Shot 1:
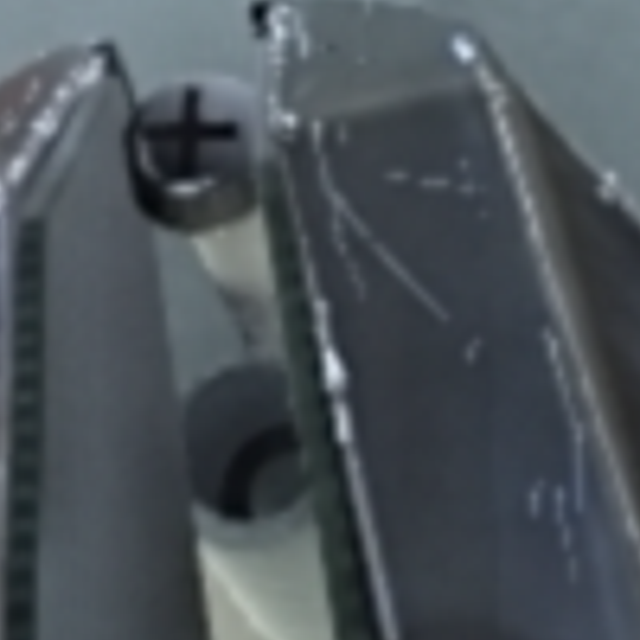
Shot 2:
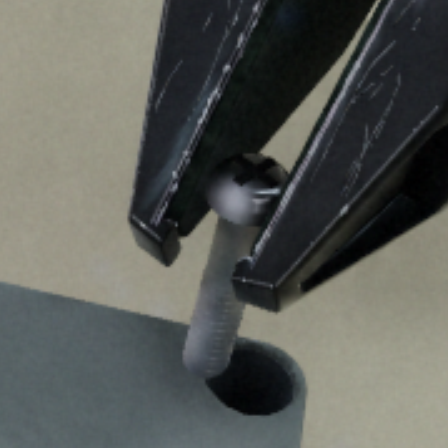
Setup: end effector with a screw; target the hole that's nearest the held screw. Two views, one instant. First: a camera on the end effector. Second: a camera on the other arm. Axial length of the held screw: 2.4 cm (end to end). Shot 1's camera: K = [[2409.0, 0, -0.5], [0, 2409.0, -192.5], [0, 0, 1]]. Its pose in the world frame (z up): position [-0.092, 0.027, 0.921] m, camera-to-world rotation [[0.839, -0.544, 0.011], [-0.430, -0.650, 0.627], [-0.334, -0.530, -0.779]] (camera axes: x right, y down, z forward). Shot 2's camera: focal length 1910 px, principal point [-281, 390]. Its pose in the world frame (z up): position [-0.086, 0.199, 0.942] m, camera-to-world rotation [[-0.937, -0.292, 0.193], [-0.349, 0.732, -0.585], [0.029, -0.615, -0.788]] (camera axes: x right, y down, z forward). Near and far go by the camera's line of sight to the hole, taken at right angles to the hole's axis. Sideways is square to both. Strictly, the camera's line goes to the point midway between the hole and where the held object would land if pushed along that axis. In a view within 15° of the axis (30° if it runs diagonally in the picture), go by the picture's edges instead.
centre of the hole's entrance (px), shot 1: [247, 438]
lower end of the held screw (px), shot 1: [290, 338]
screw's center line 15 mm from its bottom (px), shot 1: [231, 217]
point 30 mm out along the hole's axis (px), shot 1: [62, 200]
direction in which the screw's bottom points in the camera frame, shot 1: [0.27, 0.54, 0.79]
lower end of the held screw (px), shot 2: [203, 364]
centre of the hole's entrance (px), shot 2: [251, 378]
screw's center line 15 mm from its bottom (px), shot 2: [234, 248]
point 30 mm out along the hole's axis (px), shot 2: [343, 146]
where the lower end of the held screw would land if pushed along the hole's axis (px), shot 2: [197, 381]
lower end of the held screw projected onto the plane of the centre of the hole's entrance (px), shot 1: [301, 355]
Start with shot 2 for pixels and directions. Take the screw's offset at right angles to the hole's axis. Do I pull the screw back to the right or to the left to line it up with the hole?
right
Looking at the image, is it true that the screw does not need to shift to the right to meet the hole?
No
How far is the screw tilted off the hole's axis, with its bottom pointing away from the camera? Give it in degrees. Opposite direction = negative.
-1
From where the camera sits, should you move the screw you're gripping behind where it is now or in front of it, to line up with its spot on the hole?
Behind
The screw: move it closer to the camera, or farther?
Farther
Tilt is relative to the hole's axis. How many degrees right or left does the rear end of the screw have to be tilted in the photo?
3° right.
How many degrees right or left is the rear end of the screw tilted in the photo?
3° left.
